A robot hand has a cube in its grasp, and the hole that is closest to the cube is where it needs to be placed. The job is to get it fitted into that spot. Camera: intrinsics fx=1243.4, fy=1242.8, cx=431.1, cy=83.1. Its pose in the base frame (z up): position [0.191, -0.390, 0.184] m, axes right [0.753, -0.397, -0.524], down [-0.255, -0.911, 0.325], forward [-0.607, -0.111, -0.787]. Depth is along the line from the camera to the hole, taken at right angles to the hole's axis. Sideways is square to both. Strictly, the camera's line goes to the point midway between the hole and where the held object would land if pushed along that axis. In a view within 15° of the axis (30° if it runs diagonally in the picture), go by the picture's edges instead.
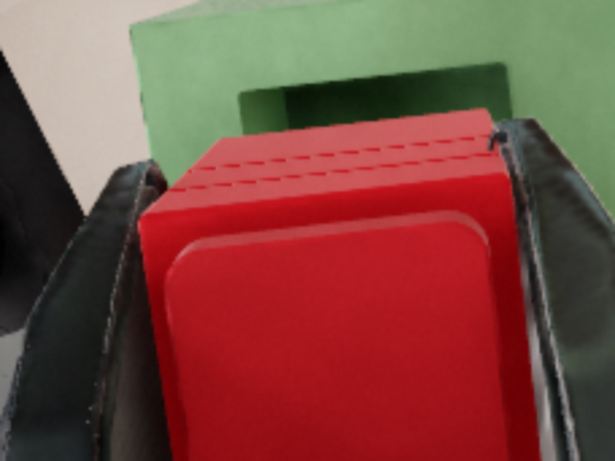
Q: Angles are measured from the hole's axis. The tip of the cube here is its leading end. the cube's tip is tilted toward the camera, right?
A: no
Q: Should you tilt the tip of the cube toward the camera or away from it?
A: toward
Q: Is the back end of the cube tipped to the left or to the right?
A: right
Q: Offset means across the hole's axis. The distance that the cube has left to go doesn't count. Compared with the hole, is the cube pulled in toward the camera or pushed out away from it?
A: Pushed out
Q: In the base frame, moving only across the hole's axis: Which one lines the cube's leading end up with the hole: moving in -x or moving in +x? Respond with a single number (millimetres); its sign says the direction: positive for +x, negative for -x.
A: +0.7
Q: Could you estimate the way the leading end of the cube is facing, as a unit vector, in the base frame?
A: [-0.57, 0.00, -0.82]
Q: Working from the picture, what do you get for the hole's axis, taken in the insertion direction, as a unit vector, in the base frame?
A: [-0.48, 0.00, -0.87]
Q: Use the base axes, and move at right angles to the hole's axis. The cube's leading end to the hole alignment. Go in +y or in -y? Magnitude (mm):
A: +y, 1.3 mm
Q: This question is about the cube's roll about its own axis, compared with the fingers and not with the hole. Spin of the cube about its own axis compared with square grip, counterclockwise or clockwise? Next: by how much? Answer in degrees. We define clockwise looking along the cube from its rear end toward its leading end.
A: Counterclockwise, 0.2°
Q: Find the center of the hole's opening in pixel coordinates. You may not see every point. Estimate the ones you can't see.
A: [387, 209]
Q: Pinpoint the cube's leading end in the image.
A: [368, 257]
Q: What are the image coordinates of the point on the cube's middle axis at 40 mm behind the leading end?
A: [344, 382]
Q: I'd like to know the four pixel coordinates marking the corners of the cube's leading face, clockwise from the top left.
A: [213, 139], [489, 107], [518, 373], [250, 403]
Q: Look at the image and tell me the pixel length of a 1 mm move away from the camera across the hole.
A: 7.5
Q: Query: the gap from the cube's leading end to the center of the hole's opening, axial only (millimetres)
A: 15.9 mm
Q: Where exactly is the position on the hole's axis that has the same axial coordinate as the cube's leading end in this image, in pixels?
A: [370, 244]
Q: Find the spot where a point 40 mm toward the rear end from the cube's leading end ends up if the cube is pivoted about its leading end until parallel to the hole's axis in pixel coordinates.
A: [300, 398]
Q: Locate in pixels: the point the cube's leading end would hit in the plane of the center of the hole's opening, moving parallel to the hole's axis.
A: [385, 221]
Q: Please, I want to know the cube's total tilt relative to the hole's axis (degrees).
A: 5.8°
